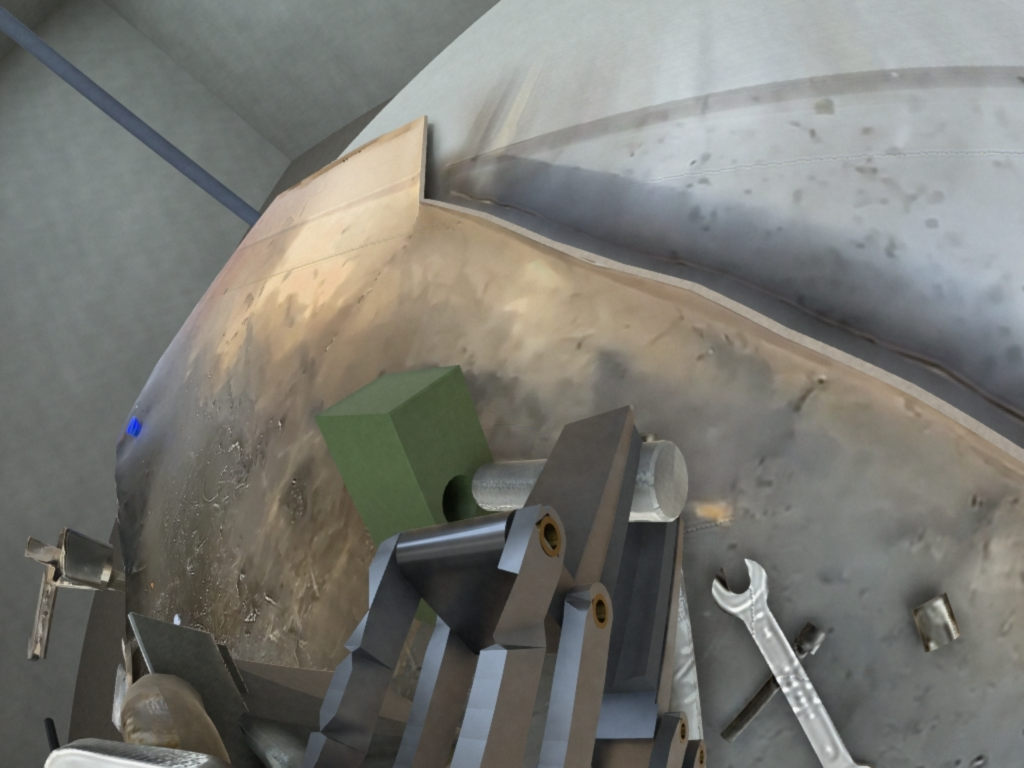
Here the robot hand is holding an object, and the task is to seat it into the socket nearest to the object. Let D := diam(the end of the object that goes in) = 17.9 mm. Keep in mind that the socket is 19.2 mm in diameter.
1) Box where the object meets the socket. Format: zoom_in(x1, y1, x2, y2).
zoom_in(420, 420, 570, 570)
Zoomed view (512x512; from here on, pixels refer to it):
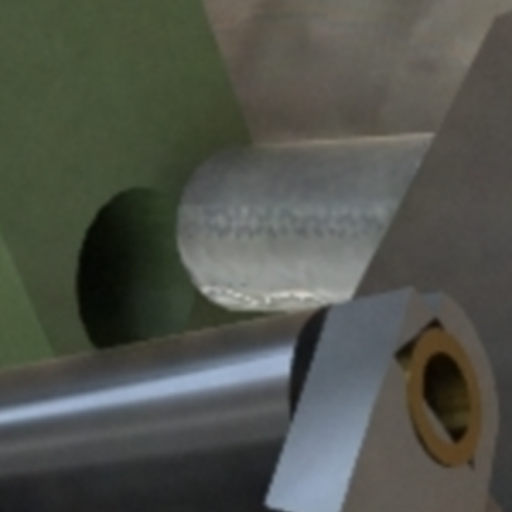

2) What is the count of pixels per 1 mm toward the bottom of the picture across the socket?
9.4

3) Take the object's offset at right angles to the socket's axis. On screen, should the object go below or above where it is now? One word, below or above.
below

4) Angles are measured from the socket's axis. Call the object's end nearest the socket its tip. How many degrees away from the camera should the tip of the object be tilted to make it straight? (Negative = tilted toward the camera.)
-9.7°

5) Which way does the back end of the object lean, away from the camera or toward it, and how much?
Toward the camera, 9.7 degrees.

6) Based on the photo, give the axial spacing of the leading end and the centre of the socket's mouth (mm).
4 mm

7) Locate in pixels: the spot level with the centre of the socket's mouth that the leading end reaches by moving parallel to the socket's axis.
(209, 226)

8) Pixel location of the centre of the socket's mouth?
(138, 277)

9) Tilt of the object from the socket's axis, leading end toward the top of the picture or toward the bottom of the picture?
Down

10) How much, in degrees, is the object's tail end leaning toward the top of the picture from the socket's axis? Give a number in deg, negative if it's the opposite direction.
3.0

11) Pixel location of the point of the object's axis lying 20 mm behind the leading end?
(369, 226)

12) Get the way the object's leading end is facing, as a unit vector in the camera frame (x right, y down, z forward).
[-0.71, 0.15, 0.69]

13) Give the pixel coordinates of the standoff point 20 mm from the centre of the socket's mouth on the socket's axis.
(291, 292)

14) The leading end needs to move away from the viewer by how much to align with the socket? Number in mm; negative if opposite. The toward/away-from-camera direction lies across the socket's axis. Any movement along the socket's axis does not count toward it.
-11

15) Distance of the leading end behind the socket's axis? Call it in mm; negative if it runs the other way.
11

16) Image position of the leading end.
(235, 228)

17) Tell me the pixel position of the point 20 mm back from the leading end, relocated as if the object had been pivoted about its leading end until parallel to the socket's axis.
(389, 238)
